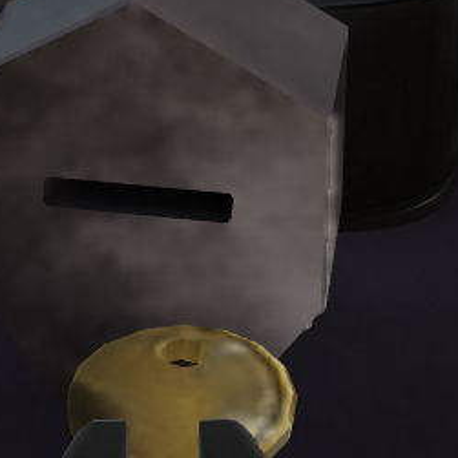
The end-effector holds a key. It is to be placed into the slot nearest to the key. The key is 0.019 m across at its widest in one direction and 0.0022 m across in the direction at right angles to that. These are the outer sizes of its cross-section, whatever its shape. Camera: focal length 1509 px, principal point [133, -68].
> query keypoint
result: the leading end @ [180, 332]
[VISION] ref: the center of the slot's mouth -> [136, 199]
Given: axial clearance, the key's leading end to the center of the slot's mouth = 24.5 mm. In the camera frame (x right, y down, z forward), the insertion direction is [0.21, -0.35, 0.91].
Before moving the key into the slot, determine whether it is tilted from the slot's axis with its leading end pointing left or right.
left
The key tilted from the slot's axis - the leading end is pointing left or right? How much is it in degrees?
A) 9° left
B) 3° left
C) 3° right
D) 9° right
A
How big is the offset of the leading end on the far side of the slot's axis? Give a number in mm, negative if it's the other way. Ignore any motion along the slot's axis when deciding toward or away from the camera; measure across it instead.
-5
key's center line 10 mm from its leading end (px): [178, 407]
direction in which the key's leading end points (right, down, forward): [0.05, -0.36, 0.93]
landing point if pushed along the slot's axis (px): [222, 191]
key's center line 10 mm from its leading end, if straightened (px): [158, 404]
